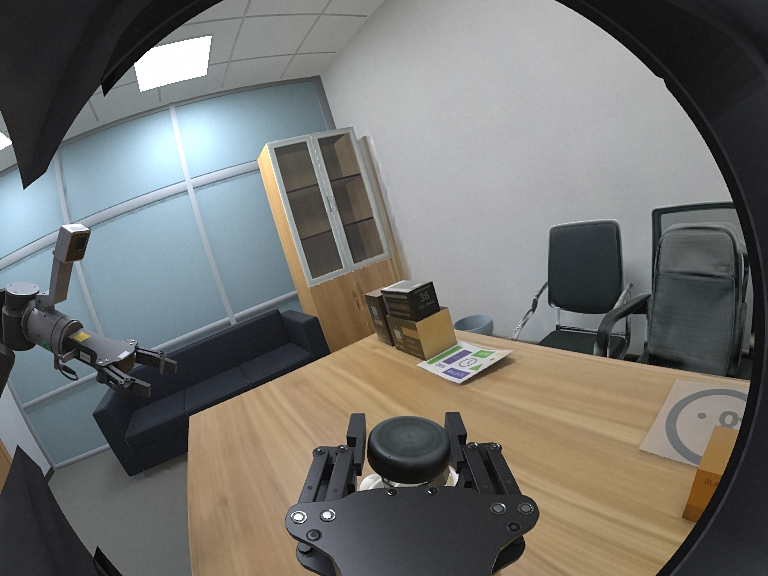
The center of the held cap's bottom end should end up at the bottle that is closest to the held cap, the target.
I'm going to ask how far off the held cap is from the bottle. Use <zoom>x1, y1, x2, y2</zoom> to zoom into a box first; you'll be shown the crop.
<zoom>330, 390, 480, 540</zoom>
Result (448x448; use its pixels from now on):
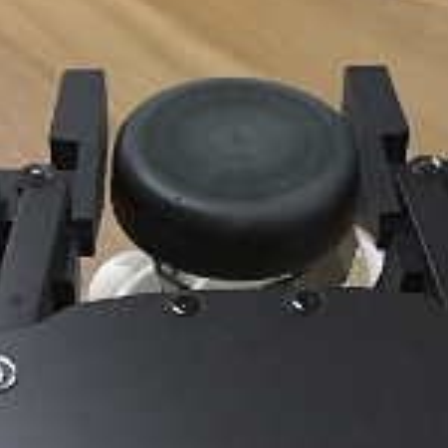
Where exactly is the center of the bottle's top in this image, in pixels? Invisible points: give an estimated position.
(248, 225)
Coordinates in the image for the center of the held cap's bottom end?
(234, 196)
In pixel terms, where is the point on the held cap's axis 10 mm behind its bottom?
(238, 152)
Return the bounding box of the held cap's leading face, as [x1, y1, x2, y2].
[110, 123, 358, 283]
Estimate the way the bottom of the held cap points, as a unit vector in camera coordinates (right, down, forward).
[-0.03, 0.97, 0.25]
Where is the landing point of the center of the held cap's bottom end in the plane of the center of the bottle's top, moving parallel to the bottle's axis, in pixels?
(247, 232)
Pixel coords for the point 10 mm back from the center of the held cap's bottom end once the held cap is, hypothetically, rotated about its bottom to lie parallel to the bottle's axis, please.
(218, 152)
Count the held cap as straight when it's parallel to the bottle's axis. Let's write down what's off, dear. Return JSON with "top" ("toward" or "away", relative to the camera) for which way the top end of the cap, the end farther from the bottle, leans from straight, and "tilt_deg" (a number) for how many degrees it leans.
{"top": "toward", "tilt_deg": 5.9}
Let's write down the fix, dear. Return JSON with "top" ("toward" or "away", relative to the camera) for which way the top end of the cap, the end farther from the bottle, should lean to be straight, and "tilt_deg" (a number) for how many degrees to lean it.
{"top": "away", "tilt_deg": 5.9}
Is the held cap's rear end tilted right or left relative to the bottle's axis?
Right
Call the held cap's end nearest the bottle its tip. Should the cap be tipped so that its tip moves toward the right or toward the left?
Its tip should move toward the right.
